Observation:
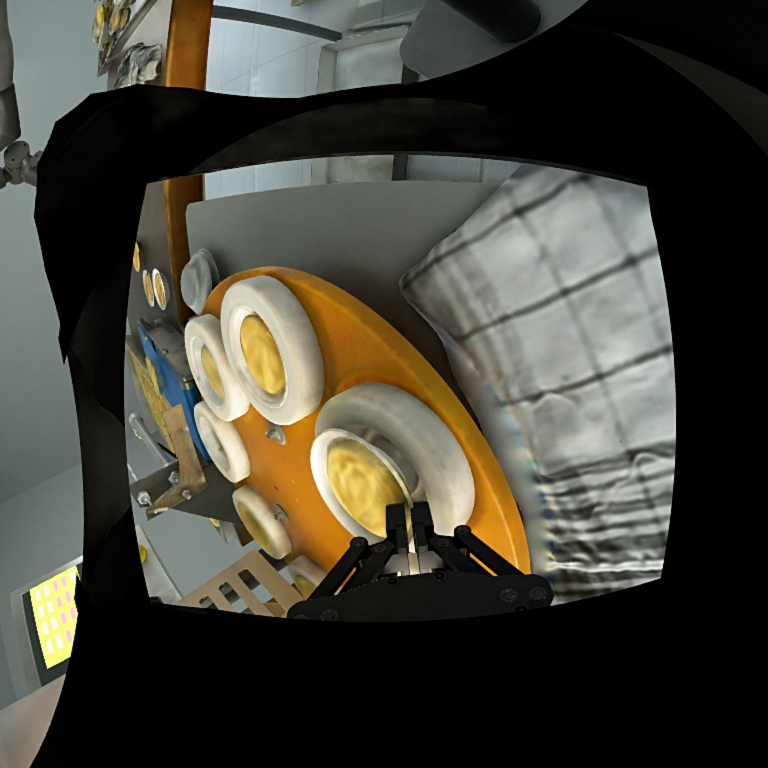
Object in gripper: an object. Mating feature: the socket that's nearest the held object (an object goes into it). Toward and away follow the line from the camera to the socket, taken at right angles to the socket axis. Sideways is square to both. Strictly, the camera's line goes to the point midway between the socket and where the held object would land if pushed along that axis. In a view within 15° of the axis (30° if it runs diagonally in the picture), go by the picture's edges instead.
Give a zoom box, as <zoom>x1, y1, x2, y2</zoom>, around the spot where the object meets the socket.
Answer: <zoom>260, 340, 500, 580</zoom>
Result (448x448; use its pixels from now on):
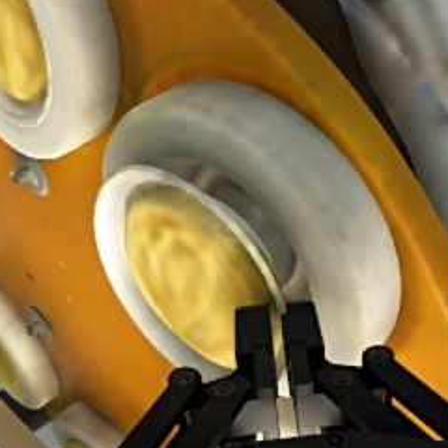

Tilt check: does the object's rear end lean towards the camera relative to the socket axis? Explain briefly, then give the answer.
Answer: If it were straight, the object would be seen about 58° from end-on
It's seen about 56° from end-on
Its rear end leans 58 - 56 = 2° towards the camera, so its leading end points away from the camera
Final answer: Yes

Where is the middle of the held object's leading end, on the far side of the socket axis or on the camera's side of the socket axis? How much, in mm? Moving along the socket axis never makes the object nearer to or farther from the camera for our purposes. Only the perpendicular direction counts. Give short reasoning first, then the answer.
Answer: Leading end at (217,263), socket at (217,265)
Gap along the axis ≈ 2.4 mm
Pushed straight in, it lands at (222,259)
Its miss has a component of 8.4 px towards the camera
Scale that way ≈ 1.8 px/mm
Offset = 8.4 / 1.8 = 4.7 mm
Final answer: Camera's side, 4.7 mm
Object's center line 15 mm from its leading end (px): (181,290)
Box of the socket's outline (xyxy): [137, 159, 313, 360]
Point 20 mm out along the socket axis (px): (168,301)
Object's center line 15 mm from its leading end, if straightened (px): (180,290)
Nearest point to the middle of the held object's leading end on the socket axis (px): (211,269)
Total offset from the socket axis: 4.7 mm
